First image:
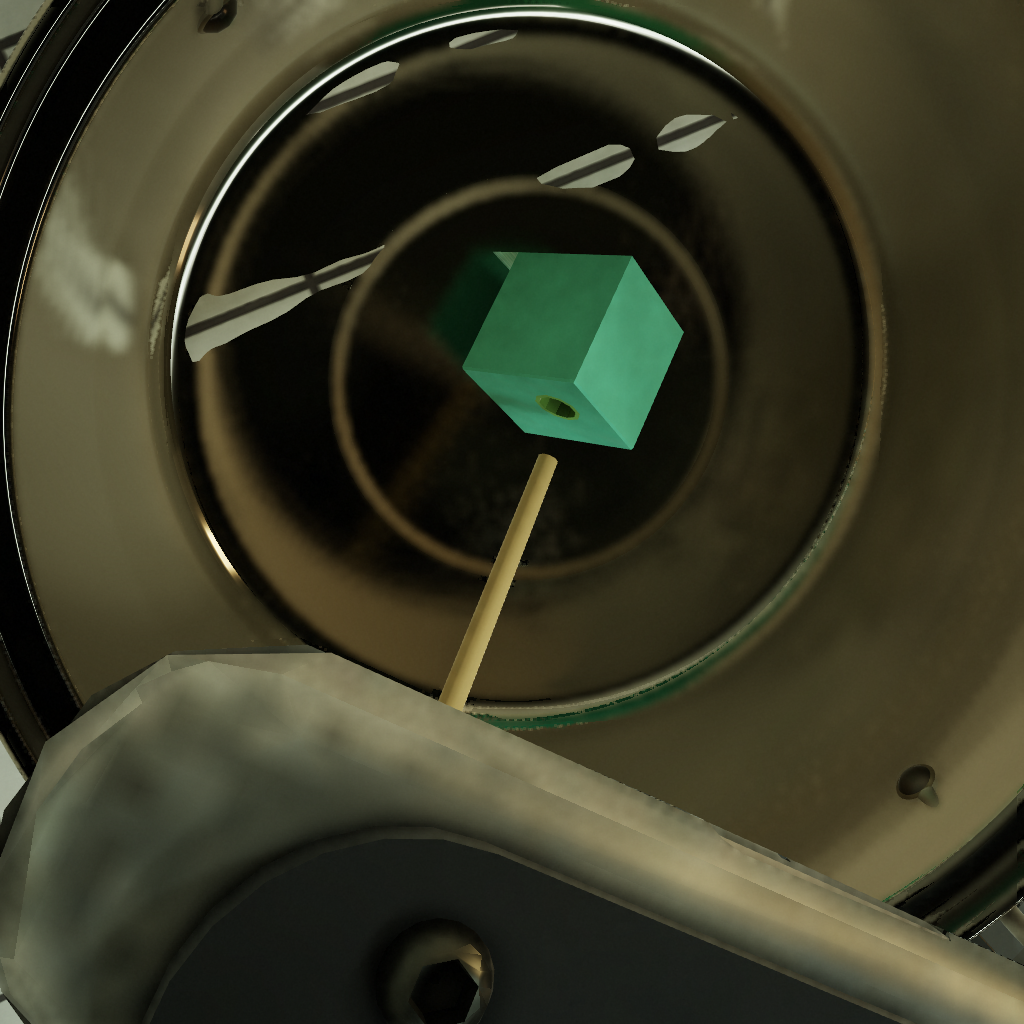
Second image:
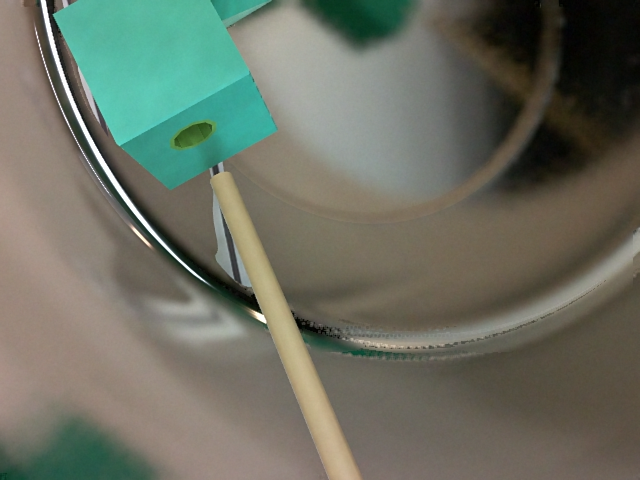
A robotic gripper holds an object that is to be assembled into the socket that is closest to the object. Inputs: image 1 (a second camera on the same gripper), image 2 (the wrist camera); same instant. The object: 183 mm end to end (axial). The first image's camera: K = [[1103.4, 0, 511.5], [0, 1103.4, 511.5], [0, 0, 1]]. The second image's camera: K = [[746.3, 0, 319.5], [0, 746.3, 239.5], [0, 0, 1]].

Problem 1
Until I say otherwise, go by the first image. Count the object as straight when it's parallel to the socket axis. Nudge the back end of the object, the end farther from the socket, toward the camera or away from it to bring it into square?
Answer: Away from it

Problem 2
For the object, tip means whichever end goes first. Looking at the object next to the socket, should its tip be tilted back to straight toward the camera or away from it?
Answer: Its tip should be tilted back toward the camera.

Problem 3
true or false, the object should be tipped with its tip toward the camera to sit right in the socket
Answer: true

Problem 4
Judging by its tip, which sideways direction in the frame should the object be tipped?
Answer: Right

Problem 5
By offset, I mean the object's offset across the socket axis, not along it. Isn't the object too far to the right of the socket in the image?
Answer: Yes

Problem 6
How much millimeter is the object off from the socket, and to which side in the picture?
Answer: 2.7 mm to the right

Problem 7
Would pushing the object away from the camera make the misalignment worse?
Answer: No

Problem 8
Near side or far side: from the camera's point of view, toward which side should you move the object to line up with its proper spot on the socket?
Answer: Far side
